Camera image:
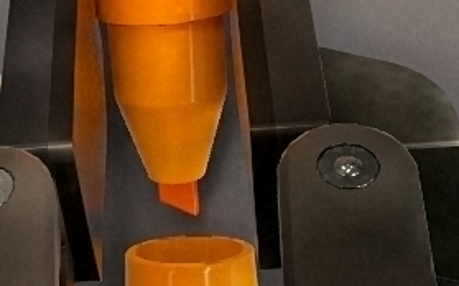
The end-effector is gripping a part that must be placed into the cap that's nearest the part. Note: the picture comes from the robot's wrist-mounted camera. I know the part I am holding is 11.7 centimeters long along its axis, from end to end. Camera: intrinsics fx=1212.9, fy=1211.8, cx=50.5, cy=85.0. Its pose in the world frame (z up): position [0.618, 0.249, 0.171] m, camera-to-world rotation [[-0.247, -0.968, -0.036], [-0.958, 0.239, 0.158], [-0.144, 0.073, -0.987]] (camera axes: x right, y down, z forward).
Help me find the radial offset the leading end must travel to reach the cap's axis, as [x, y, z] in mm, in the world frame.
[-0.2, -0.4, 1.9]

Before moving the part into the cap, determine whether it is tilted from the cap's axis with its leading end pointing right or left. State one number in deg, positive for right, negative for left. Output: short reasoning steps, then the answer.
Leading end at (184, 213)
20 mm back along its center line: (172, 60)
If it were straight, that would be at (175, 55)
The difference has a component of 3.0 px left
At about 8.14 px/mm, that's 3.0 / 8.14 = 0.4 mm
Its back end leans asin(0.4 / 20) = 1° that way, so its leading end points right
Answer: 1

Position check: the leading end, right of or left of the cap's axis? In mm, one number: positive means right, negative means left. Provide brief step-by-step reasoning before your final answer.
Leading end at (184, 213), cap at (189, 249)
Gap along the axis ≈ 4.2 mm
Pushed straight in, it lands at (186, 246)
Its miss has a component of 3.1 px left
Scale that way ≈ 7.99 px/mm
Offset = 3.1 / 7.99 = 0.4 mm
Answer: -0.4

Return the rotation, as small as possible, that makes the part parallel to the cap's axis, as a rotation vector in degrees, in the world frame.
[2, 9, -1]

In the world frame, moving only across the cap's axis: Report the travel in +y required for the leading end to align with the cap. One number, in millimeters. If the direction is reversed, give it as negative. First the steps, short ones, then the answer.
Move right ≈ 0.4 mm, along [-0.19, -0.98, -0.04]
Move away from the camera ≈ -1.9 mm, along [0.04, 0.04, -1.00]
y: 0.4 × -0.98 + -1.9 × 0.04 = -0.5 mm
Answer: -0.5

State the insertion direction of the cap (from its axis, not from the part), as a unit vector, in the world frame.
[-0.98, 0.19, -0.03]

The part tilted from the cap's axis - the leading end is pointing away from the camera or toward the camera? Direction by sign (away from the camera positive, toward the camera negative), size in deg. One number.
9
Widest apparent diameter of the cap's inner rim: 109 px
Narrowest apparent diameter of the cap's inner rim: 26 px
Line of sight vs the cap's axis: 76°
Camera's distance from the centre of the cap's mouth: 15.4 cm
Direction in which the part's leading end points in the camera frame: [0.10, 0.96, 0.25]
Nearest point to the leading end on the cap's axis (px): (187, 216)
